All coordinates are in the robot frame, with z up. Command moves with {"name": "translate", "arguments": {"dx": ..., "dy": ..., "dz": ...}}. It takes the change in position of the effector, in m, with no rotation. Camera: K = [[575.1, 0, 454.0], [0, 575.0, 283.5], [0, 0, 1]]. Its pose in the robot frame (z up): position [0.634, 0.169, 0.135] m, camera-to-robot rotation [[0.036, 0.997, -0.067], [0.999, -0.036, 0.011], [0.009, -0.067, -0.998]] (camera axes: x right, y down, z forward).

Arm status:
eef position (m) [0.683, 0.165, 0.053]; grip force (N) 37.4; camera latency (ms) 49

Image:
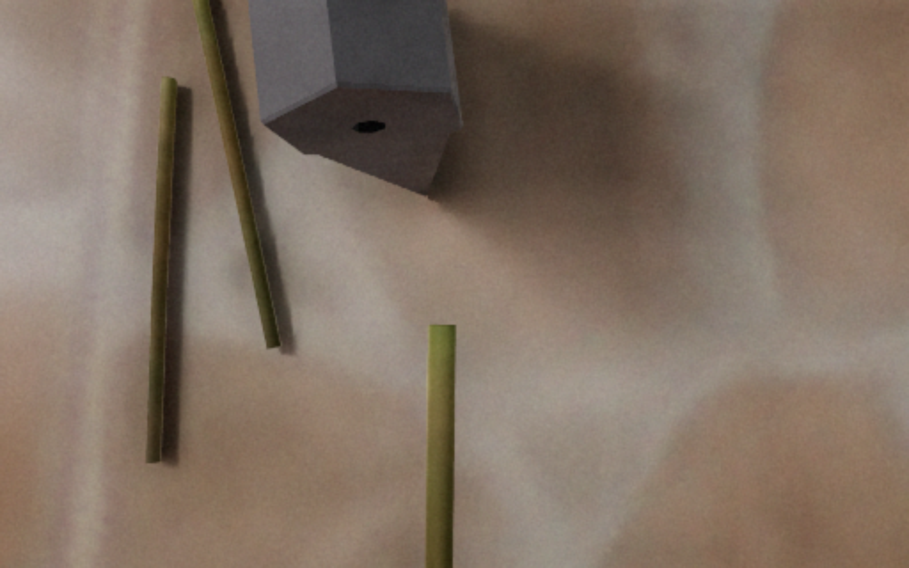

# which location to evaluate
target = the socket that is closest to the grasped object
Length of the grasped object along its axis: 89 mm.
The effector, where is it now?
[0.683, 0.165, 0.053]
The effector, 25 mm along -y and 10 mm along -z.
{"name": "translate", "arguments": {"dx": 0.000, "dy": -0.025, "dz": -0.010}}
